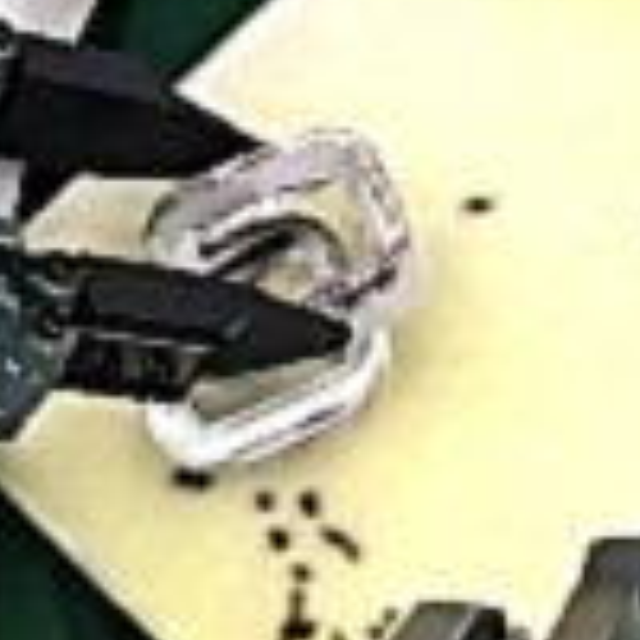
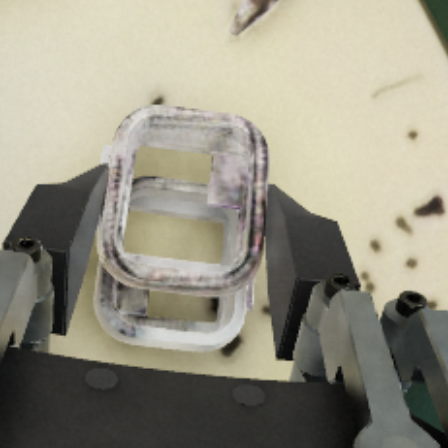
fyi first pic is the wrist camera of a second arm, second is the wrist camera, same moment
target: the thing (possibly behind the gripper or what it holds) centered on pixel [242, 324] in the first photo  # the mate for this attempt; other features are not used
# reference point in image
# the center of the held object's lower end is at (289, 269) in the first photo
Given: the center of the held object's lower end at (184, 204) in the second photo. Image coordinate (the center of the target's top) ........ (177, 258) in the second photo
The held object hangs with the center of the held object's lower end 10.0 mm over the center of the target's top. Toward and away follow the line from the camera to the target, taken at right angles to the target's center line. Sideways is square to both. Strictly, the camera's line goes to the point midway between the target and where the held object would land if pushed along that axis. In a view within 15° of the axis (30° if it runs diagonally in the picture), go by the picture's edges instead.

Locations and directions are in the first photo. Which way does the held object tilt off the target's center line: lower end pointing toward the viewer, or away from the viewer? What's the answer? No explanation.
toward

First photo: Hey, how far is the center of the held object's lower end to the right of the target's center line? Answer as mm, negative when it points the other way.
13.0
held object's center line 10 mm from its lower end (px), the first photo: (273, 239)
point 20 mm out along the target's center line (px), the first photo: (214, 277)
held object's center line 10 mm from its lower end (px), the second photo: (186, 193)
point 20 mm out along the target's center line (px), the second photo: (191, 242)
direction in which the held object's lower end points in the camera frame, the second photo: [-0.09, 0.49, 0.87]
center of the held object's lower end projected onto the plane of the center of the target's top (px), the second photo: (178, 214)
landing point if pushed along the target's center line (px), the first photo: (301, 292)
